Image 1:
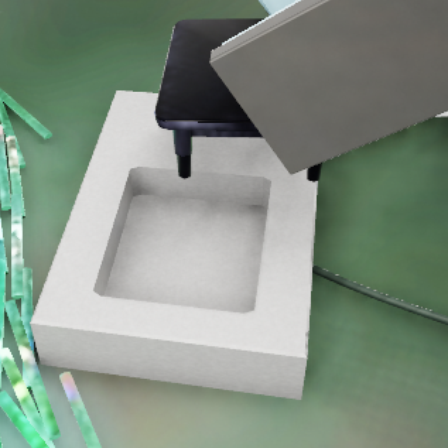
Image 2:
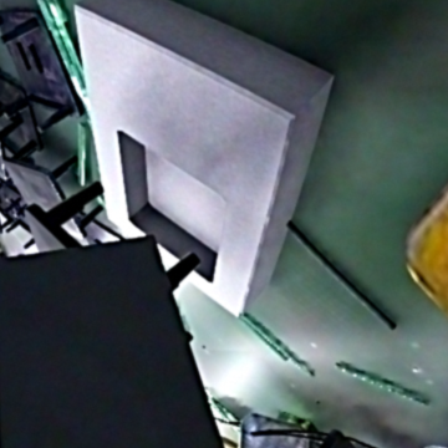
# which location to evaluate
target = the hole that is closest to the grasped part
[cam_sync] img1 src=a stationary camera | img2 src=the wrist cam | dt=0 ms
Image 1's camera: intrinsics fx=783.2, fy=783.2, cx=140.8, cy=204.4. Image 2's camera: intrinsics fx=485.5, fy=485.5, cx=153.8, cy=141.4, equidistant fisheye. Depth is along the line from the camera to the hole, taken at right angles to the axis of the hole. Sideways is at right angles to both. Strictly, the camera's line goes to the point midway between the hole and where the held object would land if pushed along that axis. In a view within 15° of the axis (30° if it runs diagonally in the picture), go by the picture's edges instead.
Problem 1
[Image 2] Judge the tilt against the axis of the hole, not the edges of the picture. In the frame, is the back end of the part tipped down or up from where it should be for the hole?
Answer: up
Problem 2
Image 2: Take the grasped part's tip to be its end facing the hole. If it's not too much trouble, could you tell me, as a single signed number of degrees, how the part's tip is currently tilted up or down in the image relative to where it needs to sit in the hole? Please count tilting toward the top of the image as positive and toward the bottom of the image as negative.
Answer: -3°
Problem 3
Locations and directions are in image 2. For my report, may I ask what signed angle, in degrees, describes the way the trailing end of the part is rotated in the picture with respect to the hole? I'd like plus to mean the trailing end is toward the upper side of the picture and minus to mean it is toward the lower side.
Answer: +3°
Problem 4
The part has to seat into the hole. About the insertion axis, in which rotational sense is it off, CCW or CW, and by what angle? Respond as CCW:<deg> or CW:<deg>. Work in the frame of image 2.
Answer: CCW:3
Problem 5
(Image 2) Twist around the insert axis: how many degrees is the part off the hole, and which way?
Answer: 3°, counterclockwise
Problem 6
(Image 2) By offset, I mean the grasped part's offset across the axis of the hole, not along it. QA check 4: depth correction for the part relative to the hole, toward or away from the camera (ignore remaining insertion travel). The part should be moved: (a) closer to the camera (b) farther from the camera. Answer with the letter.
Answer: b
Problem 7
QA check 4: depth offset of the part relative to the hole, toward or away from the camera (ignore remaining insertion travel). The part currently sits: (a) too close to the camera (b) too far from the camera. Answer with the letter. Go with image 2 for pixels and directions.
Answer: a
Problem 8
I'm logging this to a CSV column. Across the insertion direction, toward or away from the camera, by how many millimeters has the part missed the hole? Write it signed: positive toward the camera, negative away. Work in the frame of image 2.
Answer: 19
